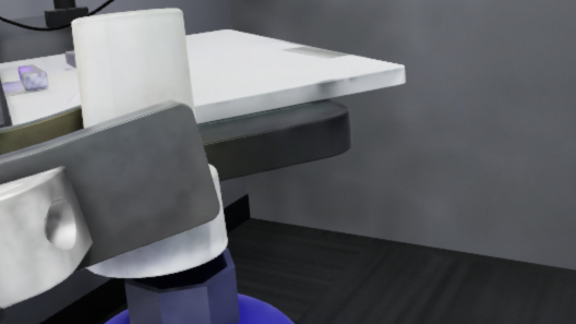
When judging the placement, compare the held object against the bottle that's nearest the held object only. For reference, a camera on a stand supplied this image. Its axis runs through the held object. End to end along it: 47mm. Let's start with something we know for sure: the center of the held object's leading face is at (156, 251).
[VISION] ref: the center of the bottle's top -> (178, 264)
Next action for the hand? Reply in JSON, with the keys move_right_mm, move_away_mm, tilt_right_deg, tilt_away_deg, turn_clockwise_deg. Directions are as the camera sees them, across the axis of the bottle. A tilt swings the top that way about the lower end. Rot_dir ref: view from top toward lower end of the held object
{"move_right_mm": 4.1, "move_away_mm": 0.9, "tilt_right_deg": 0, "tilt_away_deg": -6, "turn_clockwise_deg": 0}
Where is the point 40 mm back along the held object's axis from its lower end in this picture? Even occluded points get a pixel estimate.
(132, 50)
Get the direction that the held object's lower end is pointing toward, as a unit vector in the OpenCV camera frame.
[0.11, 0.99, 0.09]
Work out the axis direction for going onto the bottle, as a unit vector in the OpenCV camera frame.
[0.10, 0.98, 0.20]
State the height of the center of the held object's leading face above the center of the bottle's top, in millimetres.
4 mm
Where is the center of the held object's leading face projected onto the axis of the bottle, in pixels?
(176, 246)
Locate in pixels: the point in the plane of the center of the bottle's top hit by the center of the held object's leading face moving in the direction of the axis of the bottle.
(158, 269)
